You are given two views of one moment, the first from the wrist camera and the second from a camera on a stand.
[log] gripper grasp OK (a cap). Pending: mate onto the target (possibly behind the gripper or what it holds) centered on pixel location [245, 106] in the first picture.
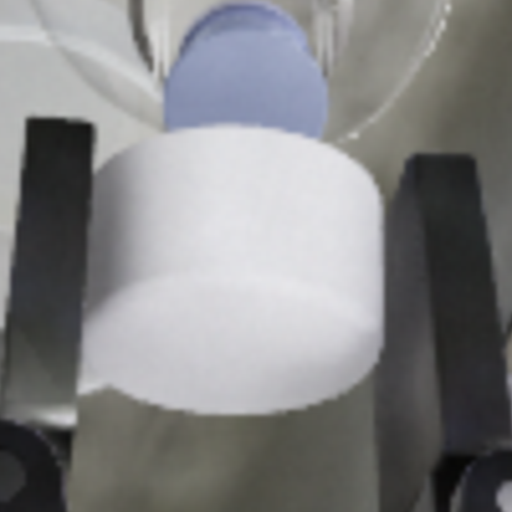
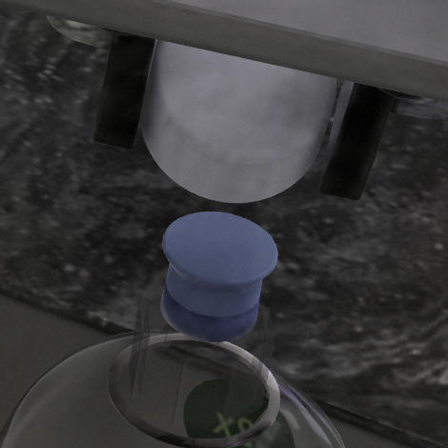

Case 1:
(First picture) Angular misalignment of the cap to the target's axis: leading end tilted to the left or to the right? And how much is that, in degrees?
right, 2.5°

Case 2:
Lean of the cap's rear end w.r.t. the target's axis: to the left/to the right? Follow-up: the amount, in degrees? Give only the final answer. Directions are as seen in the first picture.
left, 2.5°

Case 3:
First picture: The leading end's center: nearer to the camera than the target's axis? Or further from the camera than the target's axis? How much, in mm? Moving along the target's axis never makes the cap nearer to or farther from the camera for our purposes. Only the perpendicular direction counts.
nearer, 0.4 mm

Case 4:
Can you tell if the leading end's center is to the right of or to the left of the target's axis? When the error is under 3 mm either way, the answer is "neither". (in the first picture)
neither

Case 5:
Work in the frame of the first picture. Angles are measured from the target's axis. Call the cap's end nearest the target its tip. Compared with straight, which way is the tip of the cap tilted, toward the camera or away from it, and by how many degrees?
Toward the camera, 30.9°

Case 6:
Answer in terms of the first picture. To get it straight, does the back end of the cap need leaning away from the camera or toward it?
Toward the camera
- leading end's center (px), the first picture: (231, 208)
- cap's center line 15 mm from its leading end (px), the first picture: (229, 333)
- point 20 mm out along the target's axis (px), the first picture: (248, 179)
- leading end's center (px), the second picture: (232, 117)
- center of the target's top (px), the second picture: (220, 245)
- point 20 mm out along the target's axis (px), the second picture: (237, 154)
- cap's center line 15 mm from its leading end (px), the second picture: (242, 81)
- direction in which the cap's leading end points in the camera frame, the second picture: [-0.14, 0.35, 0.93]
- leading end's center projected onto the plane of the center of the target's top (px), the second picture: (209, 243)
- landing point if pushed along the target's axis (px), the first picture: (229, 104)
